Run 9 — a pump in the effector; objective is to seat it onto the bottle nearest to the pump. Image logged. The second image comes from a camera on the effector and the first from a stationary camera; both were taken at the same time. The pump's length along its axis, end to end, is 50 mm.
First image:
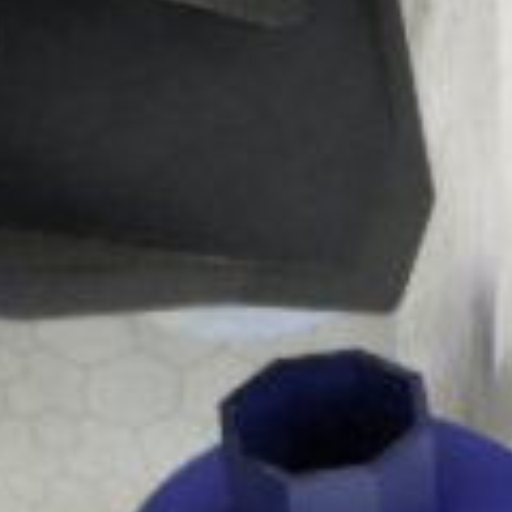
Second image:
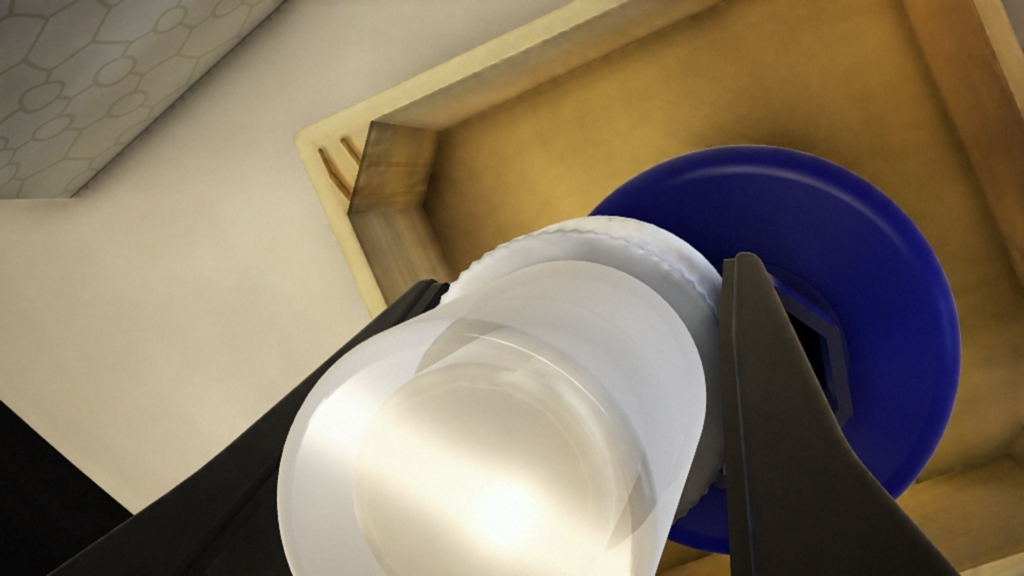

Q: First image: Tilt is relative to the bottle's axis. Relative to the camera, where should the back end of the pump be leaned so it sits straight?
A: Toward the camera

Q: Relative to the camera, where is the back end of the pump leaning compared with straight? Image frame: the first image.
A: Away from the camera

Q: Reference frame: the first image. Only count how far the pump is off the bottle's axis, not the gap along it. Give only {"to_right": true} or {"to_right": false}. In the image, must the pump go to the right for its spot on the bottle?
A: {"to_right": true}

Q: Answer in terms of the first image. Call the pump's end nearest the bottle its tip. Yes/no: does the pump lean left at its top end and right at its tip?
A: yes

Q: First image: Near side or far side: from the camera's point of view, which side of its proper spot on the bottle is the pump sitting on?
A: Far side
